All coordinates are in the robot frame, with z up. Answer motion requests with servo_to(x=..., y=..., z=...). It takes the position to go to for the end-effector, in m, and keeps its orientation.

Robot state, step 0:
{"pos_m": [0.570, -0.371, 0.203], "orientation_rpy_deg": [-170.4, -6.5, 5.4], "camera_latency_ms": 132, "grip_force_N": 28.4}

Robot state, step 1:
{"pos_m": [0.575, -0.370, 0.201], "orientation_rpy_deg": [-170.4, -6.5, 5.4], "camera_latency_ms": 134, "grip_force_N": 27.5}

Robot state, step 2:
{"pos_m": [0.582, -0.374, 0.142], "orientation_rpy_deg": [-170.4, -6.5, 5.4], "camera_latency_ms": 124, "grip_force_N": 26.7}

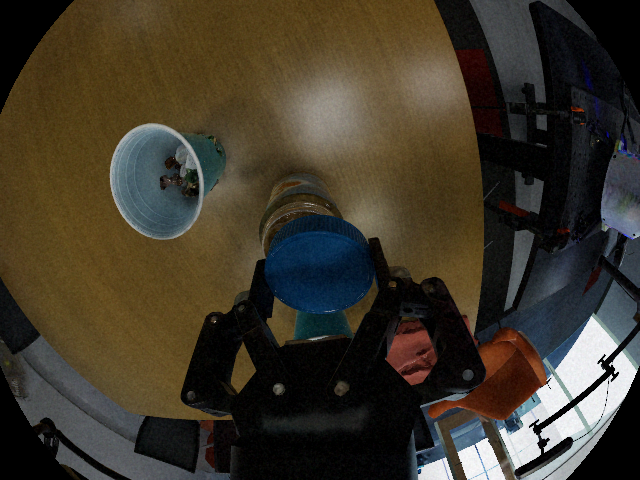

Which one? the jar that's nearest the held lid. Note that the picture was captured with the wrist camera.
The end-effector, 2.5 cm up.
servo_to(x=0.582, y=-0.374, z=0.167)

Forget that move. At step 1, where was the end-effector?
[0.575, -0.370, 0.201]

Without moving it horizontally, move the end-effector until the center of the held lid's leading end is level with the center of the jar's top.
servo_to(x=0.582, y=-0.374, z=0.124)

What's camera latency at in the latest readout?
124 ms
